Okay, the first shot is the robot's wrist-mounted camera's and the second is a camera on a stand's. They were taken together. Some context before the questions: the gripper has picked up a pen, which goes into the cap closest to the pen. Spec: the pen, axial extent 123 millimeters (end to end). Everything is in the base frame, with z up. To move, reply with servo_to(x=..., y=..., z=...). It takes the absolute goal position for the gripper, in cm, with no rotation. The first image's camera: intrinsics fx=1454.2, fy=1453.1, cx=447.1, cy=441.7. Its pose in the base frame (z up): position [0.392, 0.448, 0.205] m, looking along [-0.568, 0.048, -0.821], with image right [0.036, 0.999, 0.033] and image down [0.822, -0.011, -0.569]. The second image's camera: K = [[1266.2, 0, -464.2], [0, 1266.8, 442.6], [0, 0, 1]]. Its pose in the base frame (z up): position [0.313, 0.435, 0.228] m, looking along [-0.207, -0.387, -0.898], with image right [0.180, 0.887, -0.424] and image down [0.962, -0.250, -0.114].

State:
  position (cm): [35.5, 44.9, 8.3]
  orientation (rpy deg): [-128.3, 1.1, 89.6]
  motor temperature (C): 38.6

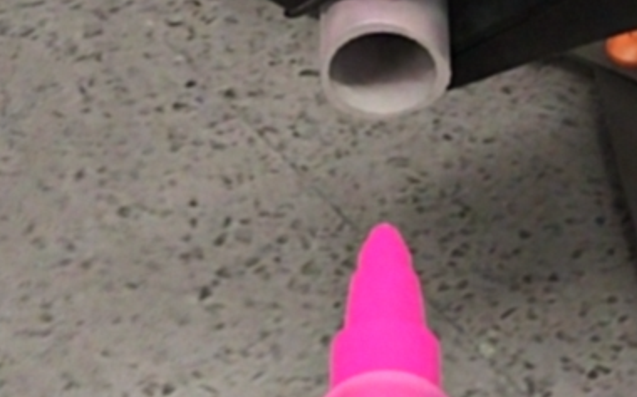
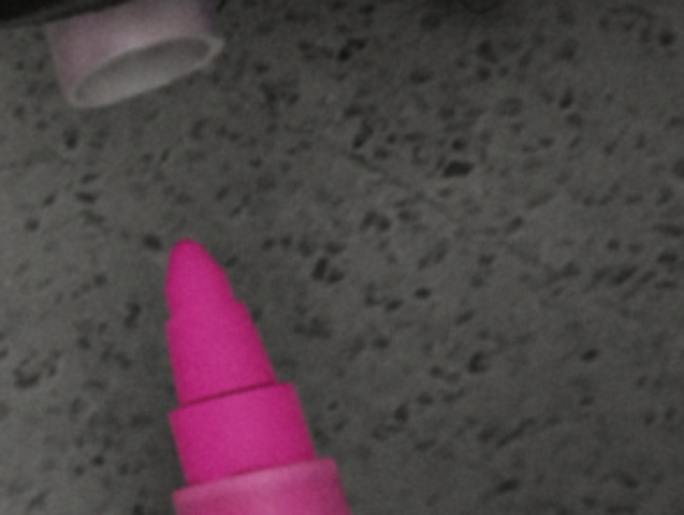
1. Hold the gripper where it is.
servo_to(x=35.5, y=44.9, z=8.3)
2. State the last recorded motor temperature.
38.6 C
